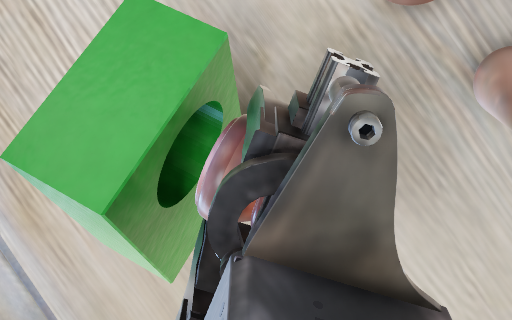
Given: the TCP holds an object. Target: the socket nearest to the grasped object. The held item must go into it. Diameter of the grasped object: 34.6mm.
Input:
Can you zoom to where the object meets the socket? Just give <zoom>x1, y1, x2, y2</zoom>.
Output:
<zoom>120, 40, 360, 280</zoom>
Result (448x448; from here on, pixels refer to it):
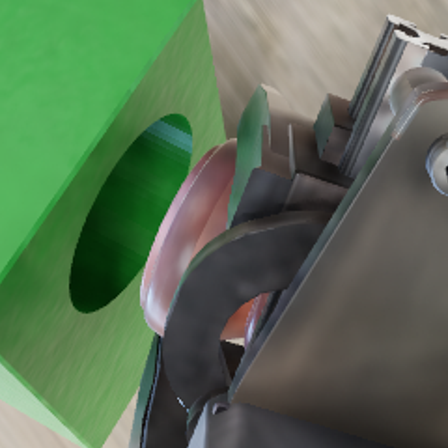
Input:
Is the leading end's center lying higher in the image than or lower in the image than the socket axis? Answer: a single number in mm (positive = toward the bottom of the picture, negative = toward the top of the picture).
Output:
-1.9
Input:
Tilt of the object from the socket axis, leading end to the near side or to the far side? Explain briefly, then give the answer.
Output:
If it were straight, the object would be seen about 73° from end-on
It's seen about 77° from end-on
Its tail end leans 77 - 73 = 4° to the far side, so its leading end points to the near side
Answer: near side
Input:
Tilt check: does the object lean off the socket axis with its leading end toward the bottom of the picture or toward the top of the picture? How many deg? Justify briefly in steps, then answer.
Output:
Leading end at [183, 227]
10 mm back along its center line: [238, 253]
If it were straight, that would be at [236, 254]
The difference has a component of 2.1 px toward the top of the picture
At about 6.26 px/mm, that's 2.1 / 6.26 = 0.3 mm
Its tail end leans asin(0.3 / 10) = 2° that way, so its leading end points toward the bottom of the picture
Answer: down, 2°
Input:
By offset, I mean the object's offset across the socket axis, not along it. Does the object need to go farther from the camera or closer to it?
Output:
Farther from the camera, by 5.1 mm.
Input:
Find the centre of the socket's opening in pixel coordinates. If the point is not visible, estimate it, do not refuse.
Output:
[134, 214]
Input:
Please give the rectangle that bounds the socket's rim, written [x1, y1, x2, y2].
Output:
[69, 113, 192, 313]
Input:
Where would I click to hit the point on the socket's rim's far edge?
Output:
[165, 229]
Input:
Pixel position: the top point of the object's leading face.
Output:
[222, 144]
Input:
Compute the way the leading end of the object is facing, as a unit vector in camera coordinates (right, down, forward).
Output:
[-0.89, -0.42, 0.16]
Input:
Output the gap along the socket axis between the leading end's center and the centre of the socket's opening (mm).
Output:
10.2 mm
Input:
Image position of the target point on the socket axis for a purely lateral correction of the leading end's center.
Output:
[186, 241]
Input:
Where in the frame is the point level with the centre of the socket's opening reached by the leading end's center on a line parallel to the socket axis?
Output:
[130, 199]
